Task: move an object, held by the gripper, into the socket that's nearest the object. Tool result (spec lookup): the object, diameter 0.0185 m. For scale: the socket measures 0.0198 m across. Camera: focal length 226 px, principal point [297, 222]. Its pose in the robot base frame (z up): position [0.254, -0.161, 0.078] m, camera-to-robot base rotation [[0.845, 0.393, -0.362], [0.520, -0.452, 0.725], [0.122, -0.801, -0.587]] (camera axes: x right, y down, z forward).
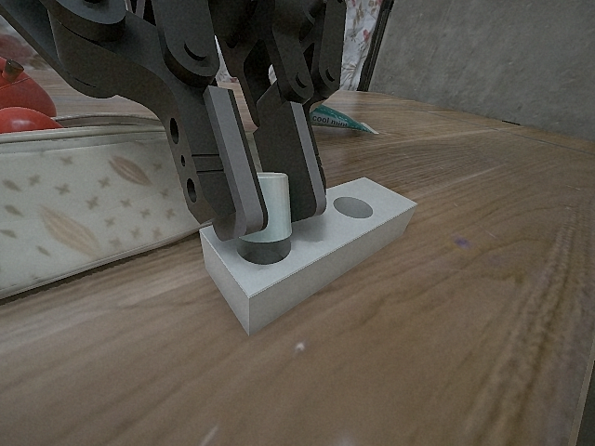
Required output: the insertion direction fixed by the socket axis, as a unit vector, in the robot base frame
[0.00, 0.00, -1.00]
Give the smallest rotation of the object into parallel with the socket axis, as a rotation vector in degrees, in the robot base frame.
[13, 16, 0]
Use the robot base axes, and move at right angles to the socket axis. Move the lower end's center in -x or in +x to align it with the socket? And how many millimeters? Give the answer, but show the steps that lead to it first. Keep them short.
Move right ≈ -0.1 mm, along [0.80, 0.60, 0.00]
Move away from the camera ≈ 0.0 mm, along [-0.60, 0.80, 0.00]
x: -0.1 × 0.8 + 0.0 × -0.6 = -0.1 mm
=> 0.1 mm -x
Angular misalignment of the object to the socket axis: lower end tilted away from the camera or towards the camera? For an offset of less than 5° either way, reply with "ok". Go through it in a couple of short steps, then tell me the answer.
Lower end at [265, 232]
10 mm back along its center line: [264, 204]
If it were straight, that would be at [266, 208]
The difference has a component of 5.6 px away from the camera
At about 1.64 px/mm, that's 5.6 / 1.64 = 3.4 mm
Its top leans asin(3.4 / 10) = 20° that way, so its lower end points towards the camera
=> towards
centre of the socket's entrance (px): [264, 244]
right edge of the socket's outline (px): [291, 245]
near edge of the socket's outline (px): [263, 264]
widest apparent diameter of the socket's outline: 55 px
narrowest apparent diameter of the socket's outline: 37 px
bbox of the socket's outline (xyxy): [236, 227, 291, 264]
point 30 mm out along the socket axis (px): [267, 166]
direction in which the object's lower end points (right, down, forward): [-0.01, 0.96, 0.29]
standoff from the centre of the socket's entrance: 5.5 mm
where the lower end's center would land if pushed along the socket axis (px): [264, 244]
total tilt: 20°
